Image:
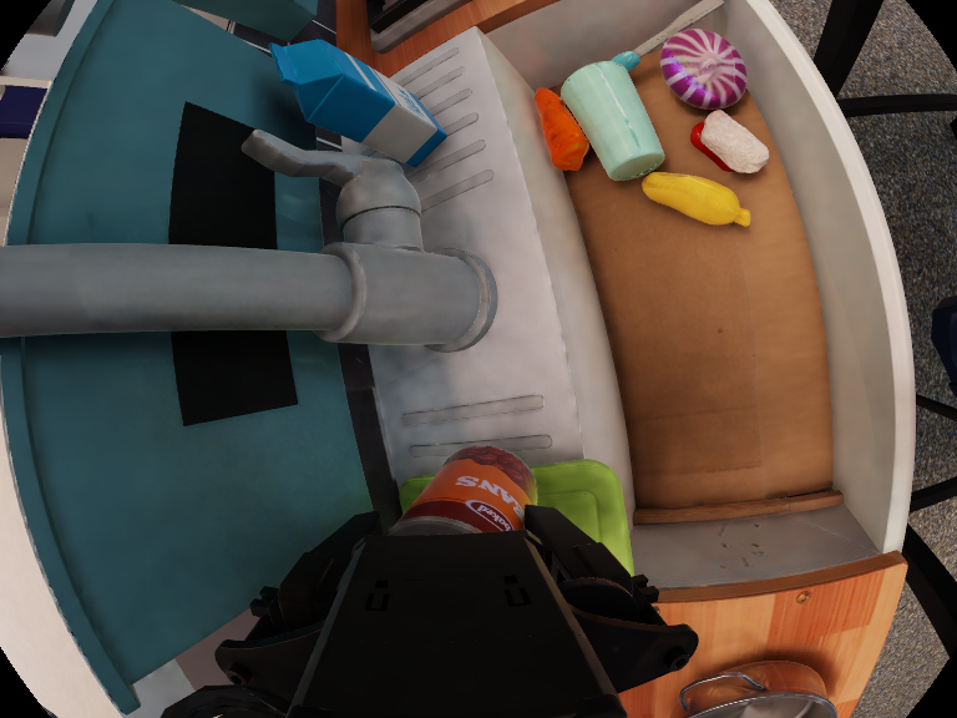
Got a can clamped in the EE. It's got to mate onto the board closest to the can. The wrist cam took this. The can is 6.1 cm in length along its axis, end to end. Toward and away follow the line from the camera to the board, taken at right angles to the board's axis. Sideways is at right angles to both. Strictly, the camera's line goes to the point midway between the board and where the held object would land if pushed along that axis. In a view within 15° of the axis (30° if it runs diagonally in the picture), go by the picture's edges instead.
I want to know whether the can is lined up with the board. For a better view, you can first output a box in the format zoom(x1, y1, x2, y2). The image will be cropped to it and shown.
zoom(270, 148, 840, 718)
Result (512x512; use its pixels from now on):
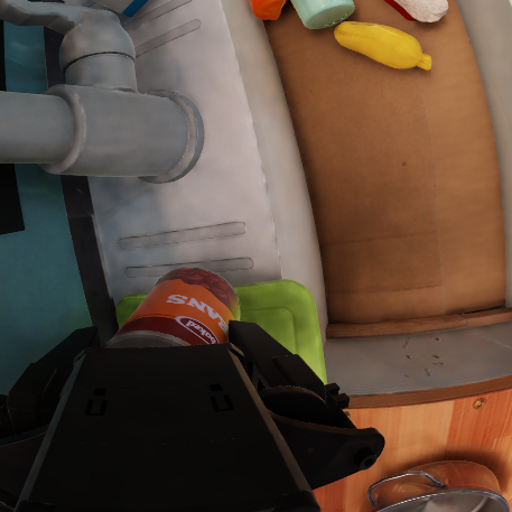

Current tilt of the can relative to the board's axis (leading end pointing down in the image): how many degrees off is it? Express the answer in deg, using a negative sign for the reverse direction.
-14

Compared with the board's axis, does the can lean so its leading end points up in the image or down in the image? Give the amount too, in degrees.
Up, 14 degrees

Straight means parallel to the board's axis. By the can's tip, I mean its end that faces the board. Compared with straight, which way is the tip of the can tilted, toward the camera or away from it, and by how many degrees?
Away from the camera, 9°

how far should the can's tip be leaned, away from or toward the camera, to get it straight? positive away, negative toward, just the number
-9°

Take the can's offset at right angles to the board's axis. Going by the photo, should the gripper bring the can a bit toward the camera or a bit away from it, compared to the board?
A bit away from the camera, 28.3 mm.
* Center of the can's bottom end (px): (194, 308)
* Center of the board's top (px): (200, 358)
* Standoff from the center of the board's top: 10.5 mm
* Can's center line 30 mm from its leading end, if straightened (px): (159, 334)
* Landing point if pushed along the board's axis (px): (204, 301)
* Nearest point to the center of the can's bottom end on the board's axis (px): (191, 367)
